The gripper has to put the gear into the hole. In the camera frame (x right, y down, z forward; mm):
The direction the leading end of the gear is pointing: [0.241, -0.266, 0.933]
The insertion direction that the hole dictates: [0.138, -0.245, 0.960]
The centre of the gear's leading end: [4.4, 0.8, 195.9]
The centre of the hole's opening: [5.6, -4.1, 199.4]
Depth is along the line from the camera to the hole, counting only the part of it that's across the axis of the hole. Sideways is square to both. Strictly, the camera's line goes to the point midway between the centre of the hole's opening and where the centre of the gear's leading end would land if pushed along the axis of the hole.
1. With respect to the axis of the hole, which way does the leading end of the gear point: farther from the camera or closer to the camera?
closer
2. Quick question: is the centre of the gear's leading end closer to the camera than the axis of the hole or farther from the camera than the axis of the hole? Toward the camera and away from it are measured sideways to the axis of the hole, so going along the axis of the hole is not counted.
farther
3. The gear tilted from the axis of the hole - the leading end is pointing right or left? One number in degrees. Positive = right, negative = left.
5
